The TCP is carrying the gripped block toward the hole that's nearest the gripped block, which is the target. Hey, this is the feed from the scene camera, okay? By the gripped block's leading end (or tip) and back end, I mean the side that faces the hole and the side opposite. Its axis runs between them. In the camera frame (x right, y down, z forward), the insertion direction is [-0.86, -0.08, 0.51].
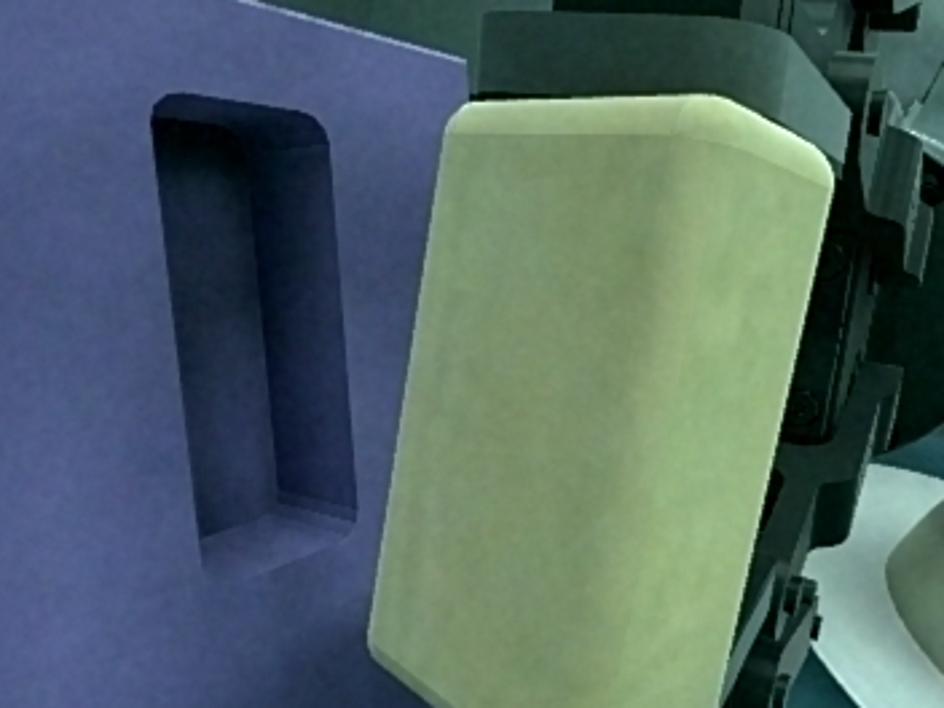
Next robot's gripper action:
Swing the gripped block's back end 10° toward the top of the picture and 8° further from the camera, pivoting on its leading end. Roll it 8° anticlockwise, as seen from its back end. Move the gripped block 0.0021 m toward the top of the picture. Then guide it straight in.

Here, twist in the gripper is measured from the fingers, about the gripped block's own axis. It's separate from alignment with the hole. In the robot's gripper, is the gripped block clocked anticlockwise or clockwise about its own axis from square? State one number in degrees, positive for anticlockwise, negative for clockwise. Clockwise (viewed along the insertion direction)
-6

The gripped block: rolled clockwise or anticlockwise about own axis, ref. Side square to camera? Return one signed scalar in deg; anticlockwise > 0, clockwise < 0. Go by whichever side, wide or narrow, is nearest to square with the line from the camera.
18

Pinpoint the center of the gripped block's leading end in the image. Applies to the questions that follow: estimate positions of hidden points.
(473, 390)

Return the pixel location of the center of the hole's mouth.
(269, 344)

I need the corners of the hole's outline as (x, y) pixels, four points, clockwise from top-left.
(146, 86), (327, 115), (360, 534), (205, 596)

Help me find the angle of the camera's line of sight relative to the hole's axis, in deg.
33°

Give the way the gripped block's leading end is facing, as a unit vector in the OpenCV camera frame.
[-0.75, -0.24, 0.61]

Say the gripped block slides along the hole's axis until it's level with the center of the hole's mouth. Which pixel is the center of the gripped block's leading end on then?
(272, 366)
